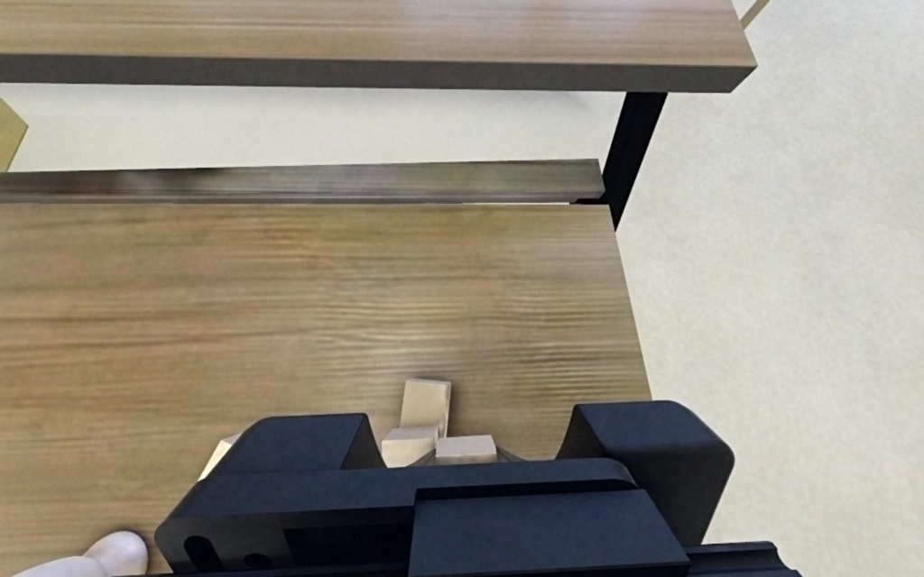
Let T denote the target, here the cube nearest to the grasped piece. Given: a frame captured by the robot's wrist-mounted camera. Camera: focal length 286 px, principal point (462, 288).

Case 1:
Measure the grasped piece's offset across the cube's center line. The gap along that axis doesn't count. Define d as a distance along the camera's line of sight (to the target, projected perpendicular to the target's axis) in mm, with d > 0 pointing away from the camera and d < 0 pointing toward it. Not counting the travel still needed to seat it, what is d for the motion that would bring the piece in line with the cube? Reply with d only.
6

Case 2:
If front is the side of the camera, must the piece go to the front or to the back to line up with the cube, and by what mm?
To the back, 6 mm.

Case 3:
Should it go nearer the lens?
No

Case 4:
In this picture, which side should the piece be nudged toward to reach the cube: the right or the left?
It should be nudged toward the left.

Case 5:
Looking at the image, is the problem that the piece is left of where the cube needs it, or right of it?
It's right of it.

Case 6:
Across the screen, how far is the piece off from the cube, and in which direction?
31 mm to the right
